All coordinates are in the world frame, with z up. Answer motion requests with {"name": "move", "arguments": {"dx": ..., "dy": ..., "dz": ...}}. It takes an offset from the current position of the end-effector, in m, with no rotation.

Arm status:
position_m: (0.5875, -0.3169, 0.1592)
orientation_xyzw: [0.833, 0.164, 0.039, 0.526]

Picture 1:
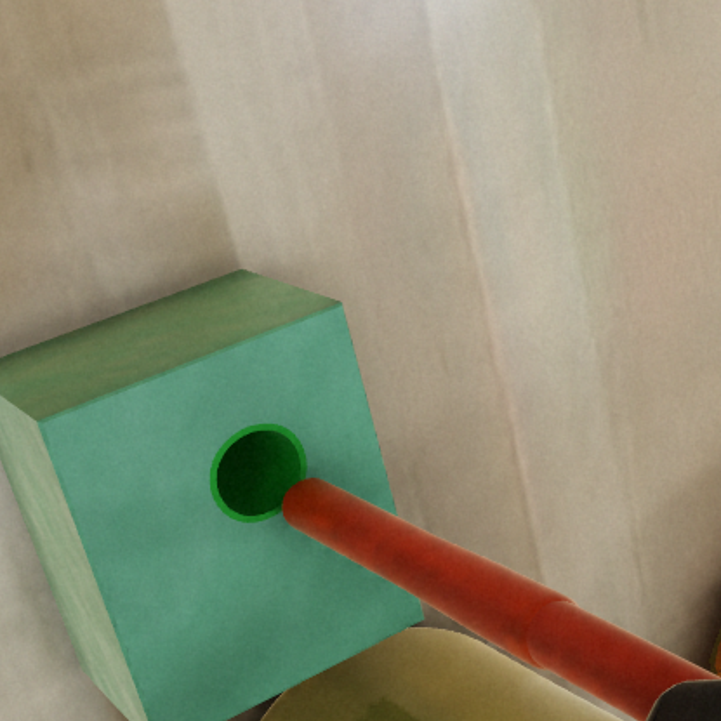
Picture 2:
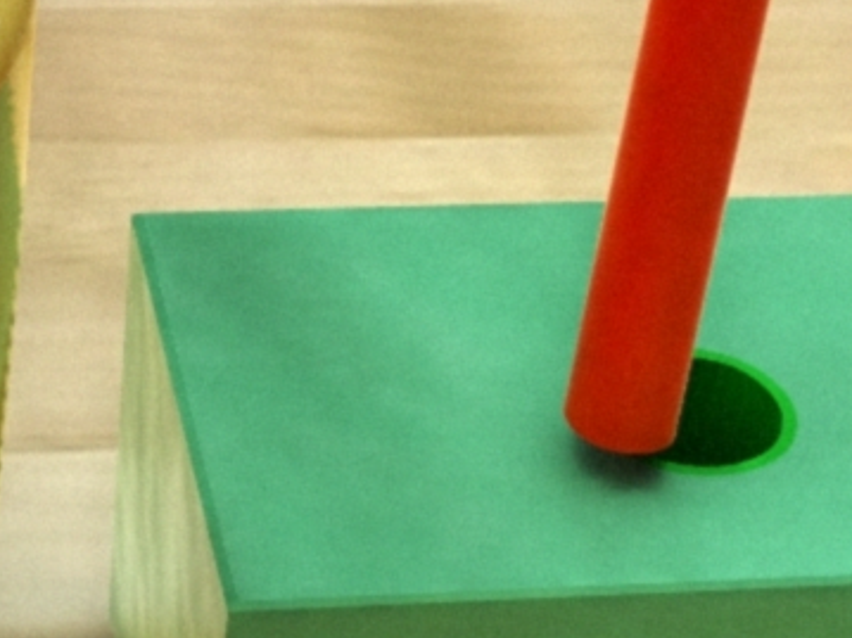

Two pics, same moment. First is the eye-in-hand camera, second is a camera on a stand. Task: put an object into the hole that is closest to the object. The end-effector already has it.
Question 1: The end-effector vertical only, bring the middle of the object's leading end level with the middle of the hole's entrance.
{"name": "move", "arguments": {"dx": 0.0000, "dy": 0.0000, "dz": -0.0034}}
